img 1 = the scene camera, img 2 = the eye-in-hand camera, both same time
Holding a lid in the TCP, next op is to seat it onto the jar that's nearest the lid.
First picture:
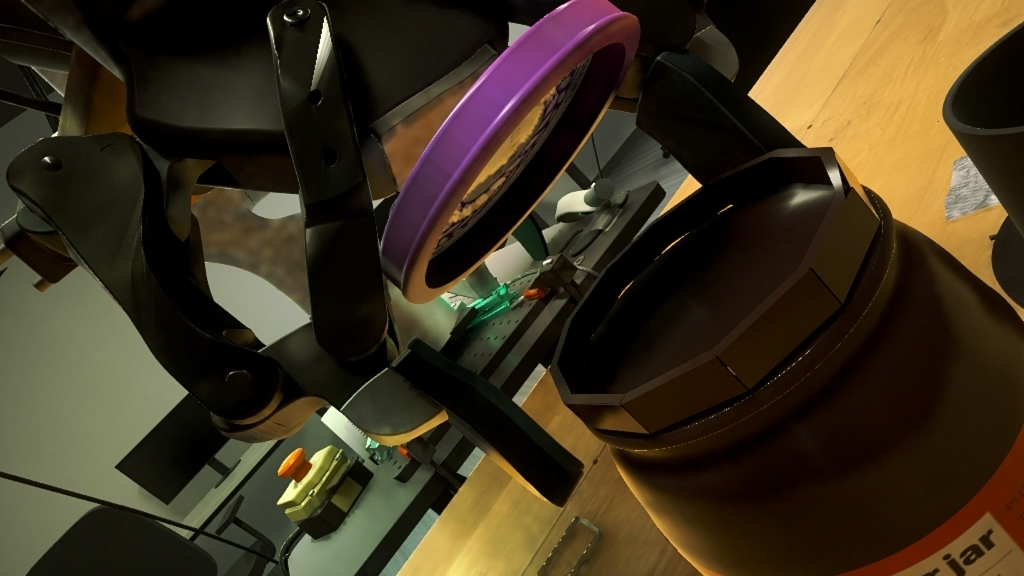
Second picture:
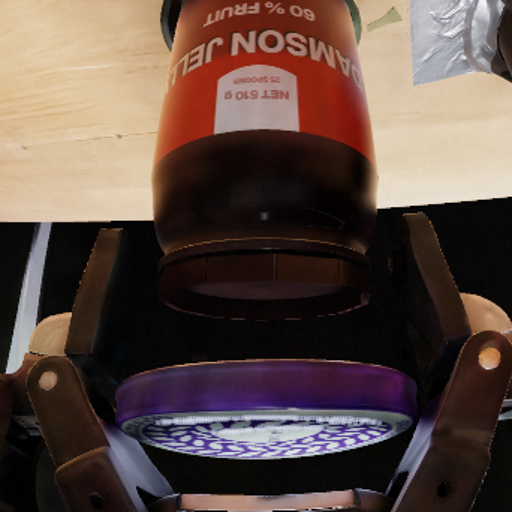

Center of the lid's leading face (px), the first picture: (527, 176)
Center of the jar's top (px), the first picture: (676, 268)
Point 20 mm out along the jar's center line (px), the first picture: (599, 186)
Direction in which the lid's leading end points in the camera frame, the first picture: [0.75, 0.65, -0.09]
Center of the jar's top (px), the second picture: (265, 305)
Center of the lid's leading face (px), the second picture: (266, 408)
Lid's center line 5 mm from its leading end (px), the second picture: (267, 429)
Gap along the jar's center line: 28.0 mm
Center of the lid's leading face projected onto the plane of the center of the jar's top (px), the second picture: (266, 292)
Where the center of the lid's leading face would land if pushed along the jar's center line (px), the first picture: (621, 274)

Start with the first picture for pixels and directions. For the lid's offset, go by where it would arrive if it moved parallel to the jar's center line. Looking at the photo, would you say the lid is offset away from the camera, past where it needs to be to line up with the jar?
Yes

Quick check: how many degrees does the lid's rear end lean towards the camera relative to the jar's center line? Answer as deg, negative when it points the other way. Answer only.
-17

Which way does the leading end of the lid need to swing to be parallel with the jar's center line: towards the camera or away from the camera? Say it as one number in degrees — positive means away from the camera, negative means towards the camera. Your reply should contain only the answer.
+17

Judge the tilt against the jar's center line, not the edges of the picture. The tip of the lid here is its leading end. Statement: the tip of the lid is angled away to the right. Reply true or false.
true

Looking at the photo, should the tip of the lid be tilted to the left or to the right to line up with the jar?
To the left.

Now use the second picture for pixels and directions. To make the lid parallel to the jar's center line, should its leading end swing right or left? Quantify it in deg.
1° right

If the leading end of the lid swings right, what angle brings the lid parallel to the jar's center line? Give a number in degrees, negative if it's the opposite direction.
+1
